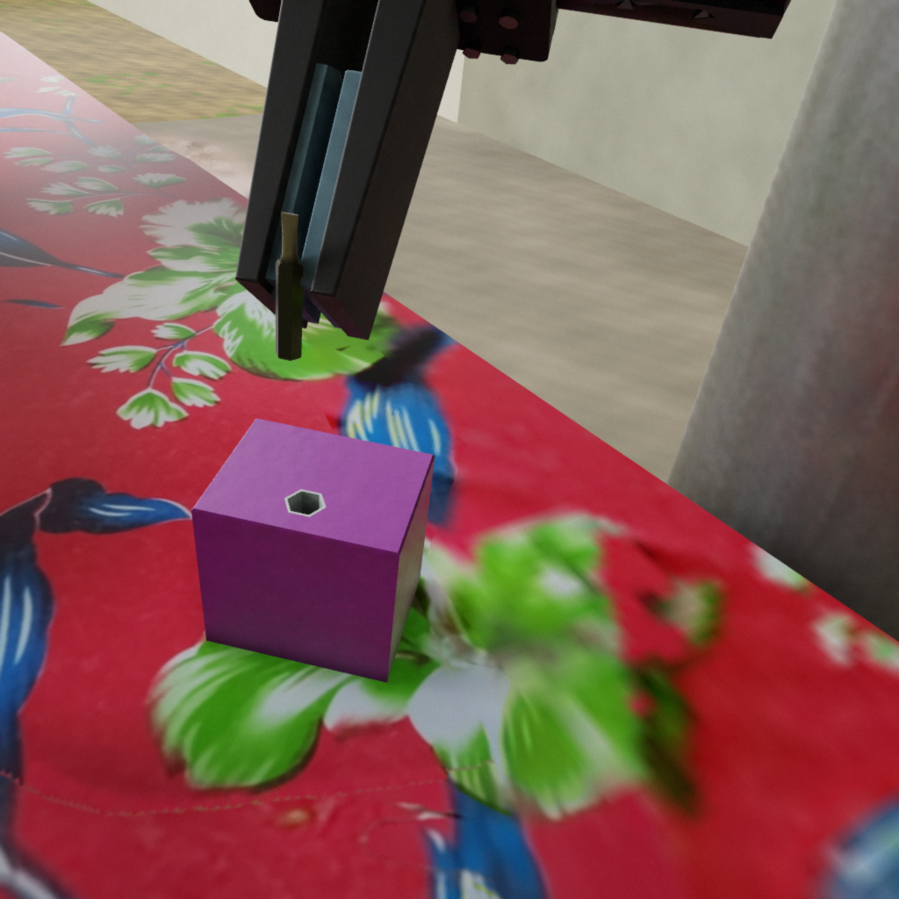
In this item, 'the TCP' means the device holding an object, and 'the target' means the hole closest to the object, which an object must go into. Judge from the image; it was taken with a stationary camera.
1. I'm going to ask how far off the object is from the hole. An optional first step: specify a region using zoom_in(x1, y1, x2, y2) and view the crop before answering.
zoom_in(60, 170, 580, 690)
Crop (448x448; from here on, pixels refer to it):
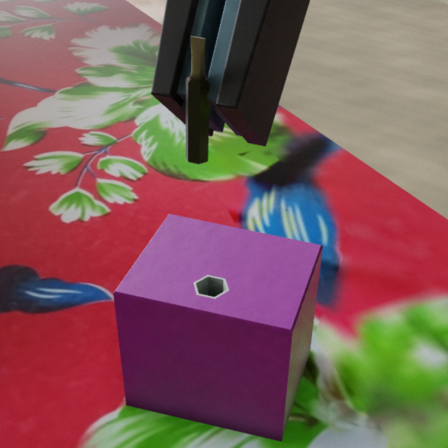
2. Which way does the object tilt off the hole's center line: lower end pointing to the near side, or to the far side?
Near side
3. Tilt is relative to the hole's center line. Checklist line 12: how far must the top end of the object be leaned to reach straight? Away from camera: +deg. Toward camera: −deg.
-5°
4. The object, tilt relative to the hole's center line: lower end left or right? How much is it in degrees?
Left, 1°
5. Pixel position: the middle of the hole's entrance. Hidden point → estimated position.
[211, 286]
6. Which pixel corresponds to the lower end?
[196, 160]
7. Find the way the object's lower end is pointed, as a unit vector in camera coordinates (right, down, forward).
[-0.12, 0.84, 0.53]
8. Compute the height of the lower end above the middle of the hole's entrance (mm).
34 mm
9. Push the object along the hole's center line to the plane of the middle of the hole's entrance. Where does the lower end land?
[198, 286]
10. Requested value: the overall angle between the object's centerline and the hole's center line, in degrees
5°
